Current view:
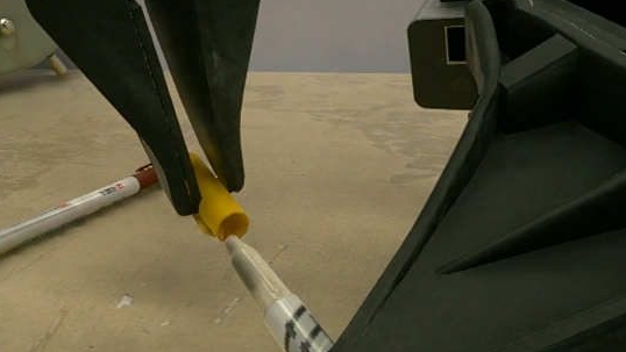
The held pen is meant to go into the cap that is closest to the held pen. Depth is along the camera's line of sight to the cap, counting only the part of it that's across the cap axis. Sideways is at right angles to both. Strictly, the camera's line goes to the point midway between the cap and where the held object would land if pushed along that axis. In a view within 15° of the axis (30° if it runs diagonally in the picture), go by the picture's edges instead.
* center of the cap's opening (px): (233, 227)
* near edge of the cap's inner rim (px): (225, 217)
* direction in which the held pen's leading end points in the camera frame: [-0.40, -0.46, 0.79]
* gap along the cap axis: 1 mm
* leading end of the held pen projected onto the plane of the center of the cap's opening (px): (223, 231)
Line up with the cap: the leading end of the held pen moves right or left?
right
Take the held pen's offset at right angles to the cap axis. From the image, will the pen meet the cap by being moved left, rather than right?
No
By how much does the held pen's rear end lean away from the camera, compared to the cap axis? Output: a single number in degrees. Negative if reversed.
0
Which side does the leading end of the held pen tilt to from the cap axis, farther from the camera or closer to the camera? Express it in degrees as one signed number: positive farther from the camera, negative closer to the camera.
0
